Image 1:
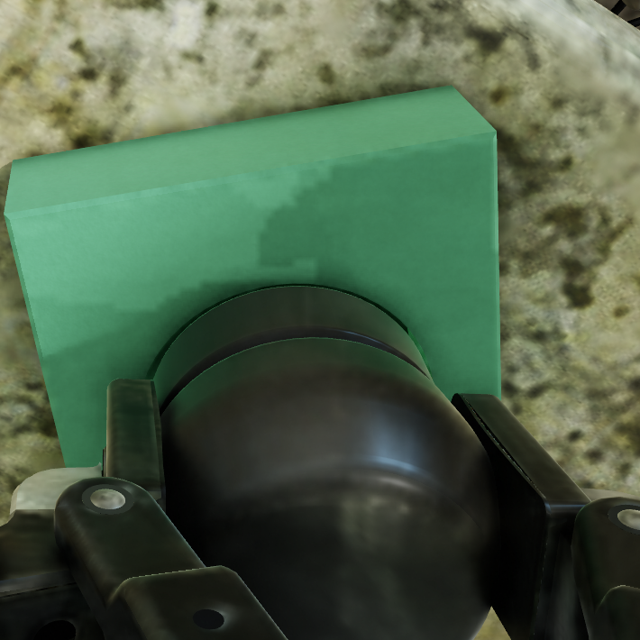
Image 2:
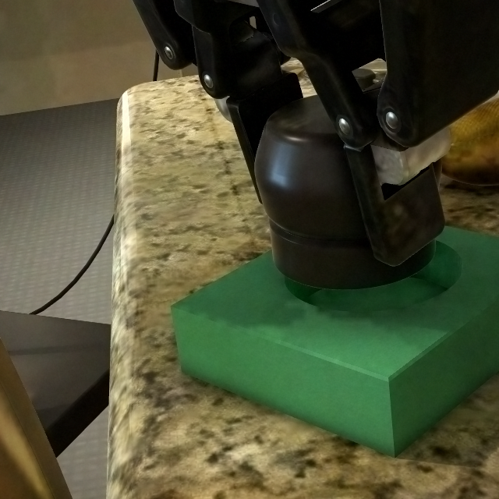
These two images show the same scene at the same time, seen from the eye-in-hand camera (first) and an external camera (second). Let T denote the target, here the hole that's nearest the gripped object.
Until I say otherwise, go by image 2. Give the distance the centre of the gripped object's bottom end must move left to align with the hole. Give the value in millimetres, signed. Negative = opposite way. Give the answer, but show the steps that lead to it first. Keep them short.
Leading end at (353, 253), hole at (372, 269)
Gap along the axis ≈ 9.1 mm
Pushed straight in, it lands at (356, 280)
Its miss has a component of 17.2 px left
Scale that way ≈ 3.38 px/mm
Offset = 17.2 / 3.38 = 5.1 mm
Answer: -5.1
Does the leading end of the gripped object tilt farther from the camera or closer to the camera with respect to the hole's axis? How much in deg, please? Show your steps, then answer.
If it were straight, the gripped object would be seen about 65° from end-on
It's seen about 64° from end-on
Its back end leans 65 - 64 = 1° closer to the camera, so its leading end points farther from the camera
Answer: 1° farther
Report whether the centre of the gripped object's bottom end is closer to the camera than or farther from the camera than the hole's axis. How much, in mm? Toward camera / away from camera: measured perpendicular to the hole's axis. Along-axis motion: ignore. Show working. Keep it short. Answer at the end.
Image 2: leading end at (353, 253), hole at (372, 269)
Image 1: leading end at (287, 406), hole at (286, 413)
Let g be the gap along the axis, d the offset away from image 2's camera, and s the offset to the right in image 2
s ≈ -5.1 mm
In image 2 it looks 5.2 mm out along the axis: 0.9 g + 0.43 d = 5.2
In image 1 it looks 0.6 mm across the axis (right is positive): 0.54 d - 0.84 s = 0.6
Solving: g = 9.0 mm, d = -6.8 mm
Answer: 6.8 mm closer
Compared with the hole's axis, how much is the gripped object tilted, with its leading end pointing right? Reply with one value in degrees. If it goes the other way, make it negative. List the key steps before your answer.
Leading end at (353, 253)
20 mm back along its center line: (349, 189)
If it were straight, that would be at (348, 189)
The difference has a component of 1.6 px right
At about 3.54 px/mm, that's 1.6 / 3.54 = 0.5 mm
Its back end leans asin(0.5 / 20) = 1° that way, so its leading end points left
Answer: -1
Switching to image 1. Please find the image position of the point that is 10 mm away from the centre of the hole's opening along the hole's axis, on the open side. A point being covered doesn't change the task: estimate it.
(296, 449)
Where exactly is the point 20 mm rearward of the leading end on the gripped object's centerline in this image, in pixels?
(306, 486)
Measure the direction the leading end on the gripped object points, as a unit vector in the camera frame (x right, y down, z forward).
[0.01, -0.43, 0.90]
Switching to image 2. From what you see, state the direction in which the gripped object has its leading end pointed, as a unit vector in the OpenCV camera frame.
[0.10, 0.90, 0.42]
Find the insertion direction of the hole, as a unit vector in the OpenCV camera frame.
[0.12, 0.91, 0.40]
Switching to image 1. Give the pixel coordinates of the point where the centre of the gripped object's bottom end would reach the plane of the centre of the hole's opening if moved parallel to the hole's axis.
(278, 375)
